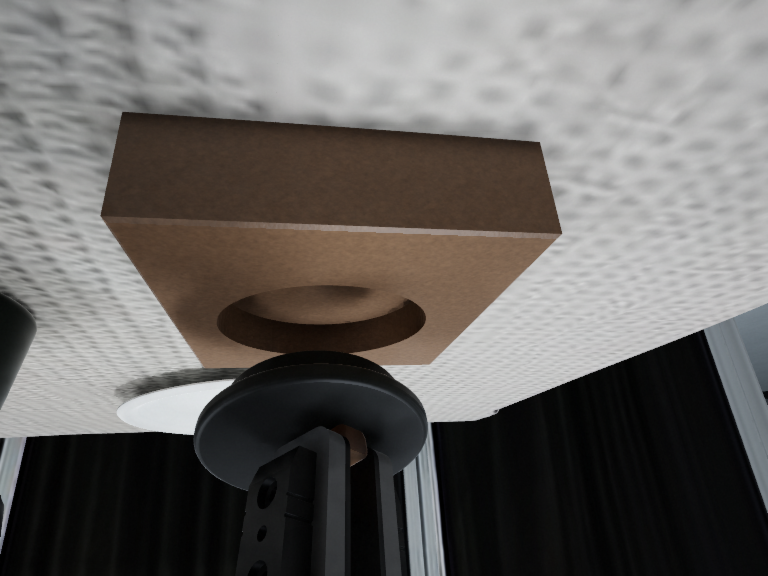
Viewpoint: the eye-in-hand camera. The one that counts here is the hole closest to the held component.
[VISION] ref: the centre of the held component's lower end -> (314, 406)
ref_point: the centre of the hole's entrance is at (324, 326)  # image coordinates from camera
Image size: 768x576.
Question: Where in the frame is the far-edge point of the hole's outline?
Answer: (323, 354)

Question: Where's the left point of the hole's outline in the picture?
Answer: (218, 328)

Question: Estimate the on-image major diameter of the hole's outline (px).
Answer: 209 px

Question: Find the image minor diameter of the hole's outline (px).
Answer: 69 px

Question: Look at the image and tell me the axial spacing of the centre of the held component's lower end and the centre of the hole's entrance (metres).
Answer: 0.023 m

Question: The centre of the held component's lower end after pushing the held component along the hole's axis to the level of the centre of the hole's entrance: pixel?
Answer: (314, 327)

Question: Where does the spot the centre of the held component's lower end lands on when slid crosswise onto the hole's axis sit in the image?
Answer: (325, 405)

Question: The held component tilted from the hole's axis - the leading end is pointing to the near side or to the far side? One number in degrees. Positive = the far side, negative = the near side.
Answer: 23.8

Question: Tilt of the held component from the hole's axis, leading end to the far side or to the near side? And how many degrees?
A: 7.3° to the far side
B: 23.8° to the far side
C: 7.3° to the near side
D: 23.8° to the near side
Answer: B

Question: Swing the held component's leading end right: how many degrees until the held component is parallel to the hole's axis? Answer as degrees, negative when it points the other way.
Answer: 0.5
